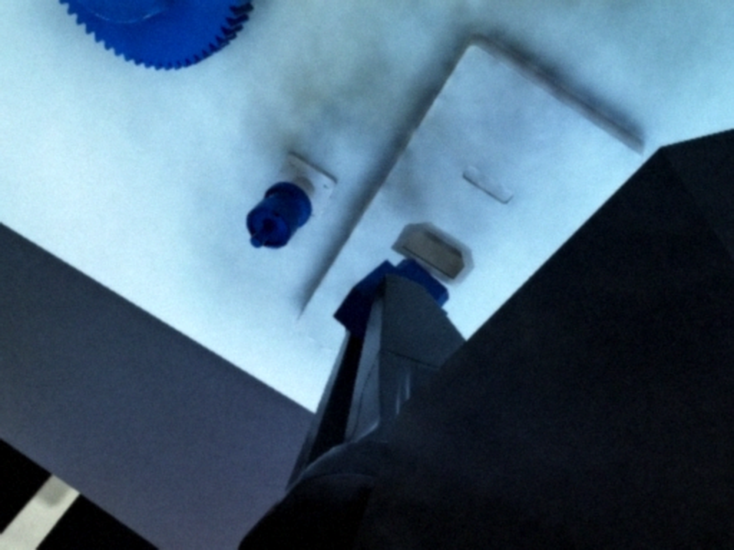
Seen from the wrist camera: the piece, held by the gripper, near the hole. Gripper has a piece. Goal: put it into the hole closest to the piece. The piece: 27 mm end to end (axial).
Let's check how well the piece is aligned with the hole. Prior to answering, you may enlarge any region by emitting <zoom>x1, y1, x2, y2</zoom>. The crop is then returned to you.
<zoom>360, 190, 510, 340</zoom>
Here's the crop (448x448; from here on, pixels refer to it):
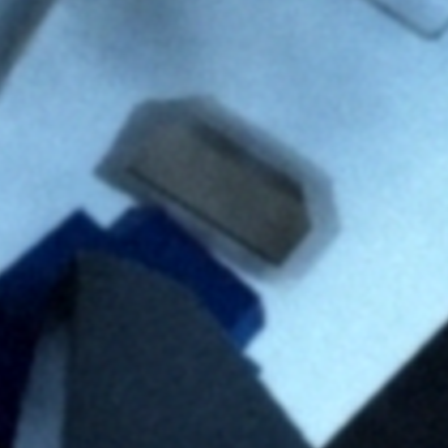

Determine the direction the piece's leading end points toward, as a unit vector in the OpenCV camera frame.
[0.50, -0.42, 0.76]

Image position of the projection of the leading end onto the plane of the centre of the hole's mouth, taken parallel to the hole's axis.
x=223, y=186

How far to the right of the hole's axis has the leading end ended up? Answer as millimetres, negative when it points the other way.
-0.3

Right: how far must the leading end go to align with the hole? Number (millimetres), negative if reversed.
0.3

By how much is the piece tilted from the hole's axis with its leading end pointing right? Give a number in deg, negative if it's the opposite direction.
14

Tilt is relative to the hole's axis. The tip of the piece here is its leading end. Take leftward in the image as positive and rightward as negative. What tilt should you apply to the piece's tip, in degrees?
14°

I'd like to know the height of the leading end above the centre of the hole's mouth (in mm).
15.3

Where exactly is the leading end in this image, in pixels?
x=187, y=277

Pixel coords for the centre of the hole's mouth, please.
x=226, y=187

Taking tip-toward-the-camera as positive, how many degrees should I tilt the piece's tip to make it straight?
4 degrees

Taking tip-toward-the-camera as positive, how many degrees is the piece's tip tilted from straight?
-4 degrees
